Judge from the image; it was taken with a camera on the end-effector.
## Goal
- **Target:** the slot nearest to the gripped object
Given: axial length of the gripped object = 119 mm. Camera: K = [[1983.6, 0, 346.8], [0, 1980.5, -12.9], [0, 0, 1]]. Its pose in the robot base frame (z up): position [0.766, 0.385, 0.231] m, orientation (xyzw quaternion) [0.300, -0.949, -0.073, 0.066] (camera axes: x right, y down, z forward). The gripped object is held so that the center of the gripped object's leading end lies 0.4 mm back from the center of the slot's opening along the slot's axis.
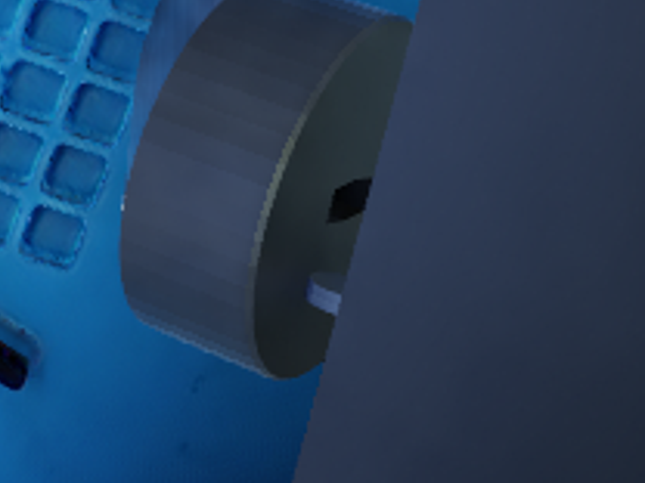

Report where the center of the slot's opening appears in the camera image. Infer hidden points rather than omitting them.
[349, 200]
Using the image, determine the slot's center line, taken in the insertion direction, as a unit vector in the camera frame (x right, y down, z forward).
[-0.88, -0.29, 0.39]
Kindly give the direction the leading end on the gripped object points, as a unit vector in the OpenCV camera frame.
[-0.89, -0.28, 0.37]
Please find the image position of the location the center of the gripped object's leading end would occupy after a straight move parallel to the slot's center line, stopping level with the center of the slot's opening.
[308, 281]
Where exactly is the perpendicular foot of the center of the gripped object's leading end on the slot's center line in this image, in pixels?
[353, 201]
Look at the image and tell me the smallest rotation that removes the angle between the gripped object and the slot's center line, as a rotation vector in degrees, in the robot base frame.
[-1, 1, 0]
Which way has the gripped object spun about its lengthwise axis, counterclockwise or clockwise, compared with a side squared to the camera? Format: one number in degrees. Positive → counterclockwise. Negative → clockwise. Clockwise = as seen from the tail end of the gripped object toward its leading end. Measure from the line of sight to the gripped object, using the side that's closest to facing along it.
18
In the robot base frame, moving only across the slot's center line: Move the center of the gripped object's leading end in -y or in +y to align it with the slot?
-y
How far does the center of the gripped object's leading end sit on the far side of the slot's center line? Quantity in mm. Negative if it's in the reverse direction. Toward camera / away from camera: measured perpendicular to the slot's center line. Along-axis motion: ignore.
-3
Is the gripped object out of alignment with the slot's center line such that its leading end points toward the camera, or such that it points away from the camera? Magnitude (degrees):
1 degree toward
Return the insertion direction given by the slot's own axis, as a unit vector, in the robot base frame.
[0.81, 0.31, -0.50]
